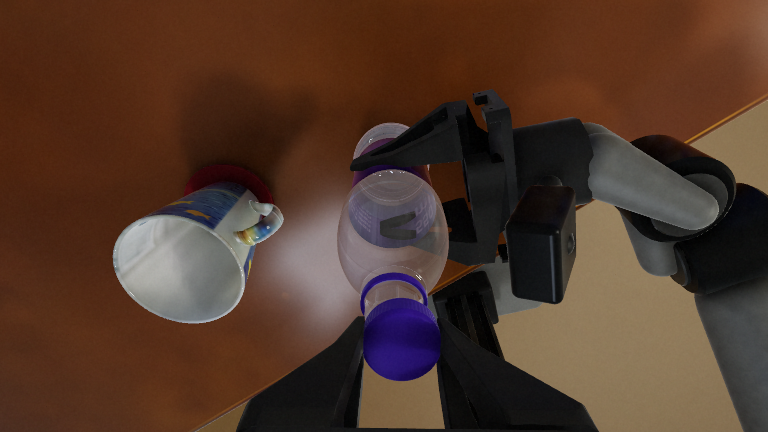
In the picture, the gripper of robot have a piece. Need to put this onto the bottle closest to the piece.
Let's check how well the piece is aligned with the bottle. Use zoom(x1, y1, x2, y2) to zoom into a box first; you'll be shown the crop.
zoom(340, 270, 470, 400)
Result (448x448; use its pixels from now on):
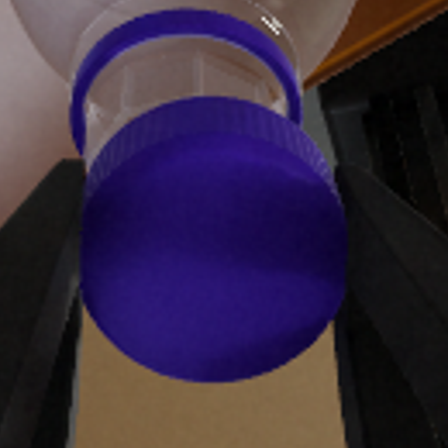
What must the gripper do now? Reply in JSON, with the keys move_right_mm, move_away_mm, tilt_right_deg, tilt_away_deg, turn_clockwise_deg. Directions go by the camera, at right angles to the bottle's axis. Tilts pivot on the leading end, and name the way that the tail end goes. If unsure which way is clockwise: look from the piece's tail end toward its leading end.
{"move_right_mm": -2.5, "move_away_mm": 0.0, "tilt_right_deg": -1, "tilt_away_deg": 12, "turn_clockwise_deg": 0}
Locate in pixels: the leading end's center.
[209, 212]
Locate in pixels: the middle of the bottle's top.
[186, 174]
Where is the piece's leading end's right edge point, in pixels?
[338, 208]
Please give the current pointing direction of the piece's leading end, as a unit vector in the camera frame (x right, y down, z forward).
[0.00, -0.25, 0.97]
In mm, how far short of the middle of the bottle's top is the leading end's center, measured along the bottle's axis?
6.6 mm
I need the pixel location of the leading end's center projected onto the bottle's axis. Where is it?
[187, 213]
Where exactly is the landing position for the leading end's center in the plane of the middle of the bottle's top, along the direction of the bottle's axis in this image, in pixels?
[207, 174]
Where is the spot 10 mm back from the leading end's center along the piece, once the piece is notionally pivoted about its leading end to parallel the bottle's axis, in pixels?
[212, 277]
